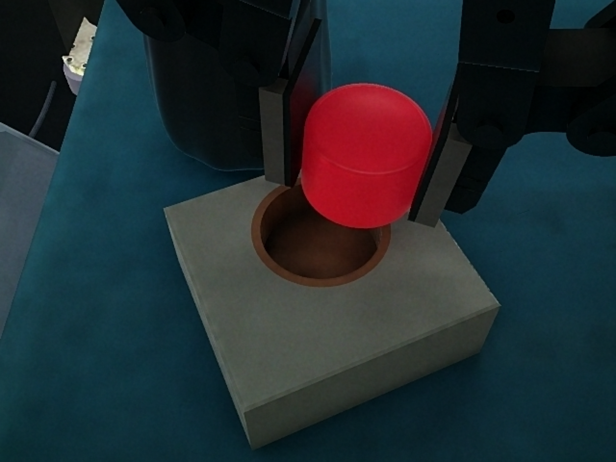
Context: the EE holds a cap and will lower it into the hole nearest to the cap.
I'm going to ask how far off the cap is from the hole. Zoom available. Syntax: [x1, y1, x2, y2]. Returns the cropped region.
[180, 20, 520, 360]
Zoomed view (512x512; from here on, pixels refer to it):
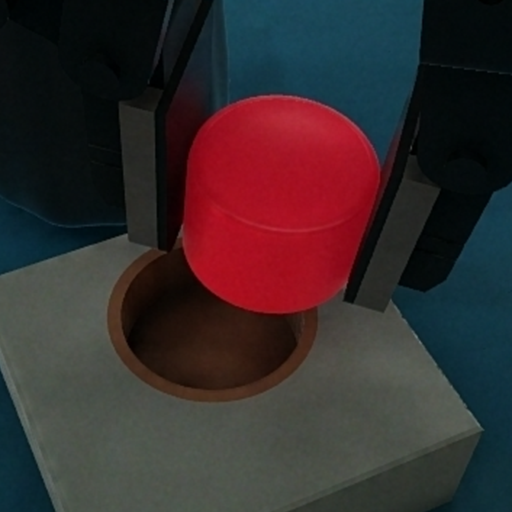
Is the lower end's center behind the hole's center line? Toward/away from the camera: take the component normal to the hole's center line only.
yes
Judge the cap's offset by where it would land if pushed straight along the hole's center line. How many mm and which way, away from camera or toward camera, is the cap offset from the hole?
6.4 mm away from the camera.
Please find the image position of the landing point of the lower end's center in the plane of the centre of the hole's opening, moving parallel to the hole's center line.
(266, 287)
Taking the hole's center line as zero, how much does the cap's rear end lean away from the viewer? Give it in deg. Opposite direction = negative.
-3
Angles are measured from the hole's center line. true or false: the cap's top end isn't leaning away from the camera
true
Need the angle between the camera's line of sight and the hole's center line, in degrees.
37°
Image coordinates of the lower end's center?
(270, 239)
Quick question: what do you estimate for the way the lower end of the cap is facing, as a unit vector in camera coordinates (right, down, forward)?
[-0.05, 0.54, 0.84]
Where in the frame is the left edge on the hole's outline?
(121, 308)
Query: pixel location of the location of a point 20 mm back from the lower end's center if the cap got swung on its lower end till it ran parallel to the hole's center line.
(277, 154)
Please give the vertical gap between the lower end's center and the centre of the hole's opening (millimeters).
13.0 mm
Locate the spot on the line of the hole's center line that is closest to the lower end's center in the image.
(213, 265)
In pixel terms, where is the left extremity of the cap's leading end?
(182, 232)
